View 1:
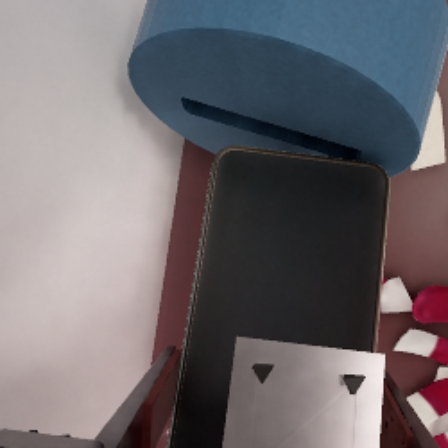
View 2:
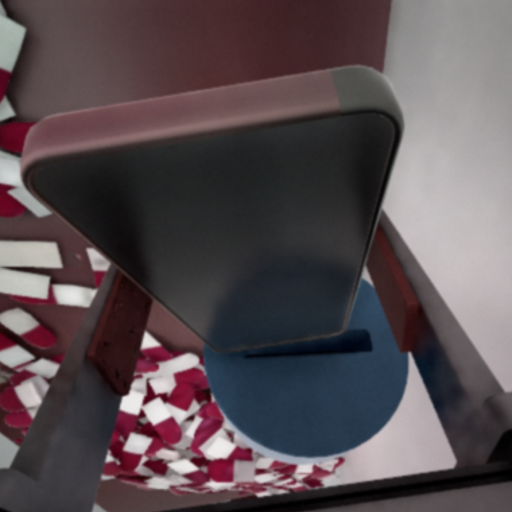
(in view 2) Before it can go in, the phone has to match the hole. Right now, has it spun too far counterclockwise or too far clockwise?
counterclockwise

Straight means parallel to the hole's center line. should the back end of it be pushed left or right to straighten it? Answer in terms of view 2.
right

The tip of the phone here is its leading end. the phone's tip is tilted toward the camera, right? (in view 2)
no

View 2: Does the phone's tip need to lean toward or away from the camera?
It needs to lean toward the camera.

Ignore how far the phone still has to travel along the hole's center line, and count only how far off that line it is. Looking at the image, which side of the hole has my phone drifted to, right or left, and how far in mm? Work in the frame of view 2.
Left, 17 mm

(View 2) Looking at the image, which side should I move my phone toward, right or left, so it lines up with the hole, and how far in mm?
Right, 17 mm

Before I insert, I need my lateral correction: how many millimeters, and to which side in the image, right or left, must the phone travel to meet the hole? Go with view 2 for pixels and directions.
17 mm, right
